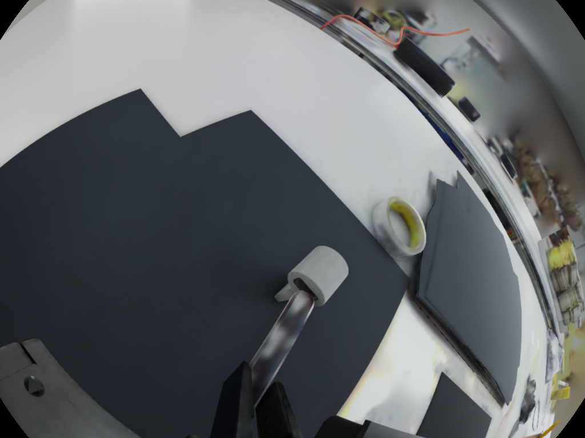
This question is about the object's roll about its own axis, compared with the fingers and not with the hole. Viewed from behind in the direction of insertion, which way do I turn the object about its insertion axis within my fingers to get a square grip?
Clockwise
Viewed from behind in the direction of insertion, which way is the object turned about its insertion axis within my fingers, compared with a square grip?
Anticlockwise
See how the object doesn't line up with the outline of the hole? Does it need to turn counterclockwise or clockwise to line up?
clockwise
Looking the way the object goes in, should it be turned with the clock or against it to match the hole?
With it
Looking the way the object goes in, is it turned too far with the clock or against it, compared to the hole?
Against it
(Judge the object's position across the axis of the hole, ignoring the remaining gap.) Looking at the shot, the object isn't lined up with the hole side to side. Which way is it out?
Right
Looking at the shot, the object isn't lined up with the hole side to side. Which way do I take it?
Left
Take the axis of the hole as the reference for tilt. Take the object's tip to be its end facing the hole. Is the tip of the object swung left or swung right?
It's swung left.
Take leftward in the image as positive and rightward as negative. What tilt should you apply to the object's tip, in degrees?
-13°
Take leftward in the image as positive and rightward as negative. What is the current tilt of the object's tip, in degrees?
13°
